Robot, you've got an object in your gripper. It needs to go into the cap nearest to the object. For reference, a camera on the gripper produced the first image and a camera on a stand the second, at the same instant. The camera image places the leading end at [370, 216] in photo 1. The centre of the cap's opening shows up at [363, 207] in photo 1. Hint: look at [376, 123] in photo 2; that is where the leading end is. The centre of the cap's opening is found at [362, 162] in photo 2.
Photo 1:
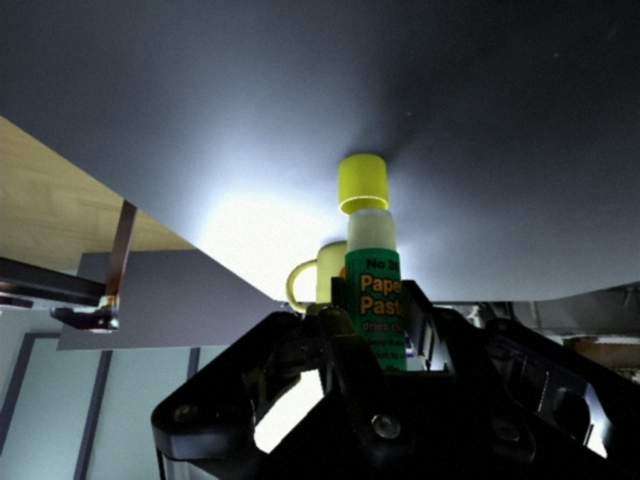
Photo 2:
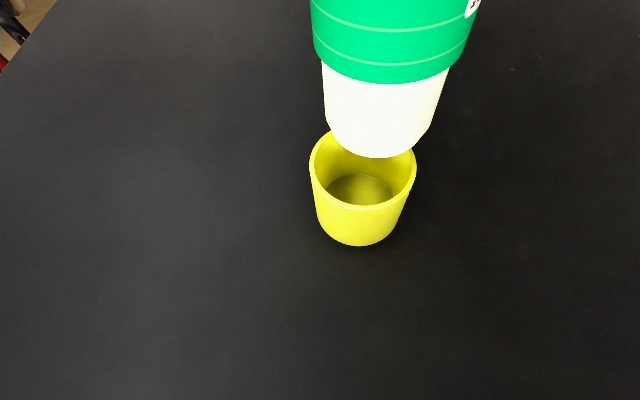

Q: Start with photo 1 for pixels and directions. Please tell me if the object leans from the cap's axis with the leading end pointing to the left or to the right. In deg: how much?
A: right, 1°
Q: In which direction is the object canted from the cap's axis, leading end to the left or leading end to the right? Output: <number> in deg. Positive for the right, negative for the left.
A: +1
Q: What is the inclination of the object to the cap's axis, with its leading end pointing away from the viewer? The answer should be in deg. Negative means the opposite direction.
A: +2
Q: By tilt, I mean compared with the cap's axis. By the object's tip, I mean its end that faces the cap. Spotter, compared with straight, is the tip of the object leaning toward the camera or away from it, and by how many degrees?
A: Away from the camera, 2°
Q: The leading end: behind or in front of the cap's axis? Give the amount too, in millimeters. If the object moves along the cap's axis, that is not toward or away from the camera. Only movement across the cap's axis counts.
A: in front, 6.4 mm
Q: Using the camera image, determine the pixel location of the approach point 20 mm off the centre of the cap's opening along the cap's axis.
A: [364, 238]
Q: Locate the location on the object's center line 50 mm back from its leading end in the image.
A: [373, 302]
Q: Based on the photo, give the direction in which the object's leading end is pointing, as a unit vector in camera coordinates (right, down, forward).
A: [0.03, -0.93, 0.36]
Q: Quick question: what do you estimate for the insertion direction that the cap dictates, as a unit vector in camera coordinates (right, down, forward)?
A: [0.01, -0.95, 0.32]
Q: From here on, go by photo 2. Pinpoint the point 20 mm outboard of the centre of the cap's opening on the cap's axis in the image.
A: [368, 112]
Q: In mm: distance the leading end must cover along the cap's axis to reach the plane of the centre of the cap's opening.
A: 8.9 mm
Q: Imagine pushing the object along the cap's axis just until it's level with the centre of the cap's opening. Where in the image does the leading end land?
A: [372, 143]
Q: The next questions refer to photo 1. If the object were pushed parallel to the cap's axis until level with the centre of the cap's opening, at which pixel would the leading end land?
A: [369, 202]
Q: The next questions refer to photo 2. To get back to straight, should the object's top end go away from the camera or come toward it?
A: Toward
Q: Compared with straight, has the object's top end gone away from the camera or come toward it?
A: Away
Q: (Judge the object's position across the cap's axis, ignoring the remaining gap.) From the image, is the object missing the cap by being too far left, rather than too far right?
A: No
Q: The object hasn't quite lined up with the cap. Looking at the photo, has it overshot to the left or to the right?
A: It has overshot to the right.
